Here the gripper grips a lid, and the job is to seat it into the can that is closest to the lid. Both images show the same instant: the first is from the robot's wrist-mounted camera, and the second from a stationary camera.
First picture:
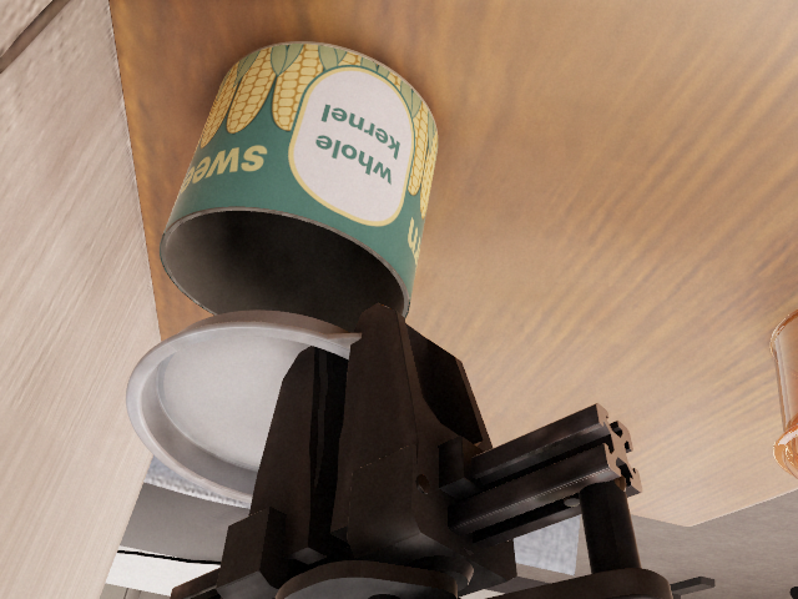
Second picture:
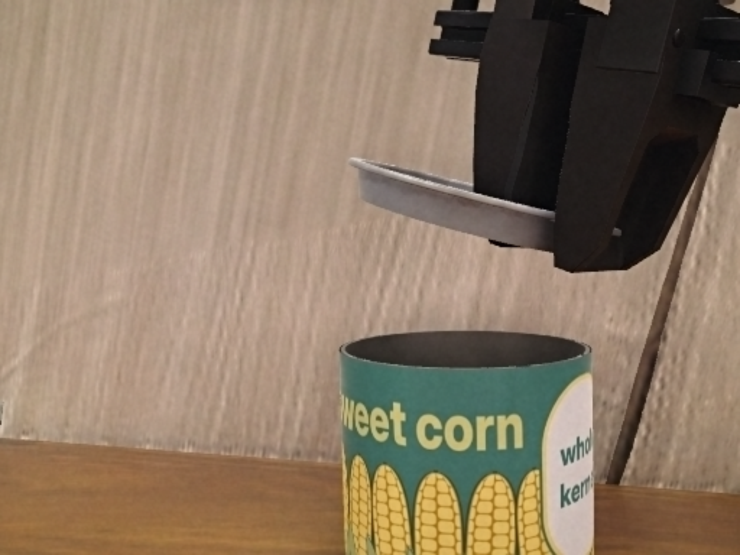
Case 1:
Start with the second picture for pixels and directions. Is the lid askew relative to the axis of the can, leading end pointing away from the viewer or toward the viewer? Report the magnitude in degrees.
Away, 5°

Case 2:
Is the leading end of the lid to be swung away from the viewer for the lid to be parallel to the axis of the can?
No

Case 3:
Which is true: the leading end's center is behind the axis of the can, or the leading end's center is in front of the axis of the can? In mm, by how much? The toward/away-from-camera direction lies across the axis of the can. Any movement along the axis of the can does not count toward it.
In front, 7.5 mm

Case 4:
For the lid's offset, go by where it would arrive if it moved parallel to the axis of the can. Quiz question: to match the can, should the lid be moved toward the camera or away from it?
Away from it

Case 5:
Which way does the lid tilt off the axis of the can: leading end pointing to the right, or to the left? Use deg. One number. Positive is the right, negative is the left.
-16

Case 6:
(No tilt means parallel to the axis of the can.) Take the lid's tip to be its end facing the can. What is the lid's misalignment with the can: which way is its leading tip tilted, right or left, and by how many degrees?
Left, 16 degrees

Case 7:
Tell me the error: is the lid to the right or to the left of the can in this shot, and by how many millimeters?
To the right, 3.2 millimeters

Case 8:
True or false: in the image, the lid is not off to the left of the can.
True
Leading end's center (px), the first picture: (282, 400)
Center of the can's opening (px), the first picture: (285, 285)
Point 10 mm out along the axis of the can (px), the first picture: (275, 318)
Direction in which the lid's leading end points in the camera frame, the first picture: [0.07, -0.69, 0.72]
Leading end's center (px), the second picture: (472, 223)
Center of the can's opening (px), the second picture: (462, 347)
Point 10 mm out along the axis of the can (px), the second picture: (461, 309)
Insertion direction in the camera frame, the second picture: [0.03, 1.00, 0.06]
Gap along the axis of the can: 32.2 mm
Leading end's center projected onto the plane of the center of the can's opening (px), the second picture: (475, 352)
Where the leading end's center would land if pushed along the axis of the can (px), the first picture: (312, 282)
